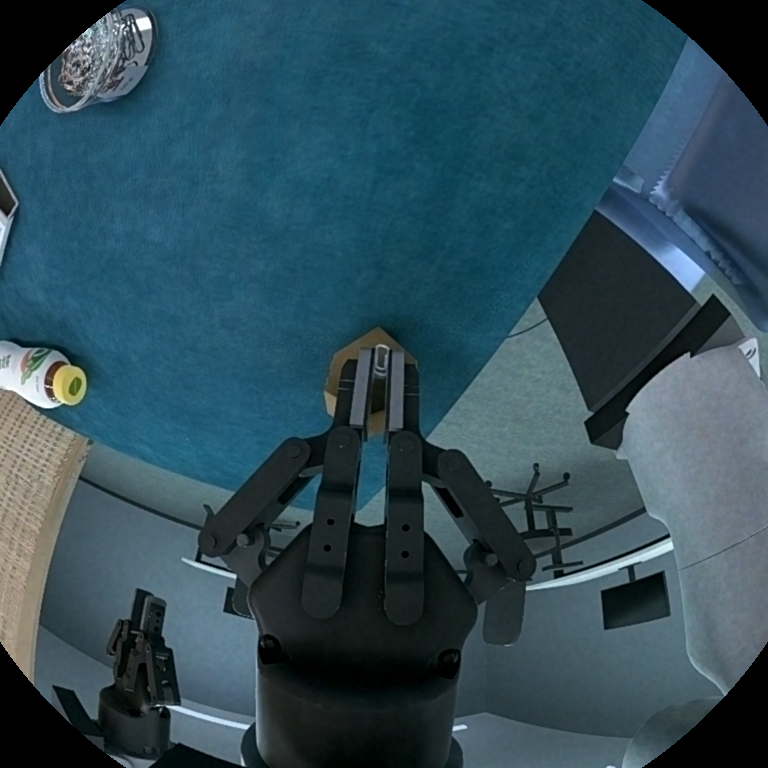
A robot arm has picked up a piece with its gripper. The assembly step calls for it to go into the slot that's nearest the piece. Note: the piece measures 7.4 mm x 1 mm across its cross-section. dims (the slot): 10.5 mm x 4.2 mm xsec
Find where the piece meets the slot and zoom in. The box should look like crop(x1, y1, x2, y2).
crop(330, 290, 440, 400)
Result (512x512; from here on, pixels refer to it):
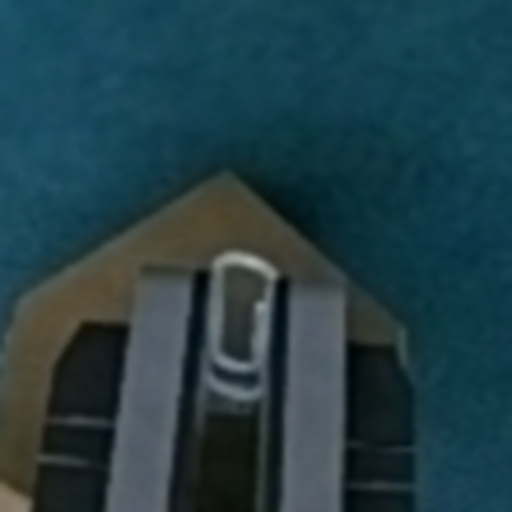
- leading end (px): (233, 395)
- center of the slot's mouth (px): (198, 394)
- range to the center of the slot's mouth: 16.8 cm
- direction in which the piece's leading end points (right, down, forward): [-0.04, 0.43, 0.90]

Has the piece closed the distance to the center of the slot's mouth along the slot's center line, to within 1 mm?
no
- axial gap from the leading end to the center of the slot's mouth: 0.0055 m
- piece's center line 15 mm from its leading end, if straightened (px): (238, 294)
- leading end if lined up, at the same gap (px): (199, 360)
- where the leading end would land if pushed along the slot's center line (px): (231, 429)

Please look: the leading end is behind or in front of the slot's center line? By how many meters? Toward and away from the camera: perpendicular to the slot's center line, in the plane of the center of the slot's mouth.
in front, 0.0051 m

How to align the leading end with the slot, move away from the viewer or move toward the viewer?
away

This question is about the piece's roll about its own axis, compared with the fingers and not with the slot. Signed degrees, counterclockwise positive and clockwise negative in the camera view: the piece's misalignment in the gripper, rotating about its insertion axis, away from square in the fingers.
-11°

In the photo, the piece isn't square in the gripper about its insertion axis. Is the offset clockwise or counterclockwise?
Clockwise

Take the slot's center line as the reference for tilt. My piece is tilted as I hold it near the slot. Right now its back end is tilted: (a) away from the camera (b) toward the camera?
b

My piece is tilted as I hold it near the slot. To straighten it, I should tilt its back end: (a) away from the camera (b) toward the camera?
a

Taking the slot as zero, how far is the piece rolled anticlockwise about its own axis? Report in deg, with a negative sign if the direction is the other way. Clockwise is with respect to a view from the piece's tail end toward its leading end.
-11

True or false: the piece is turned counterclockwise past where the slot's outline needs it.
False
